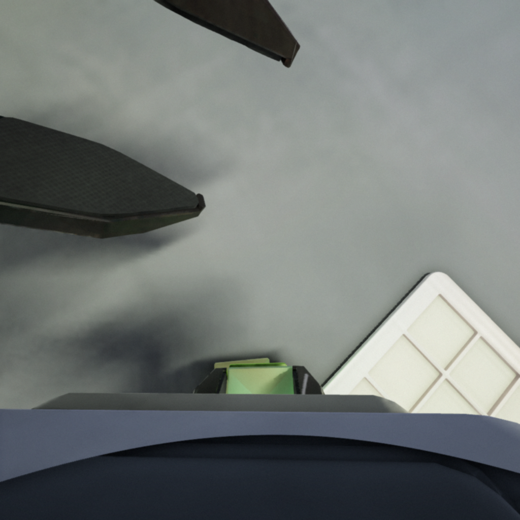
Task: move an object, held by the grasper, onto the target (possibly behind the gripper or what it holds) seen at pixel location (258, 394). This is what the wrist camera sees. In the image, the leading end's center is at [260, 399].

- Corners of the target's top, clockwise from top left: [229, 364], [286, 363], [288, 425], [228, 427]
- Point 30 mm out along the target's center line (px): [266, 412]
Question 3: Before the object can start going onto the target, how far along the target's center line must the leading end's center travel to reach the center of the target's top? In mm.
Unclear from nearly end-on: probably 8 to 25 mm. A side view would help.
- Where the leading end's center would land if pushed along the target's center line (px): [256, 391]
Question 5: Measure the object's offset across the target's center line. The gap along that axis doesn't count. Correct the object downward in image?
Yes
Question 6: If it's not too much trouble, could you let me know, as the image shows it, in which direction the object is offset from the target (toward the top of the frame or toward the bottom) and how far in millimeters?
Toward the top of the frame, 1.4 mm
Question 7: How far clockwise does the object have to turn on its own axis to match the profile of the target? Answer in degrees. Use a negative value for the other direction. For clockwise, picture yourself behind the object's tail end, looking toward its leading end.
-0.6
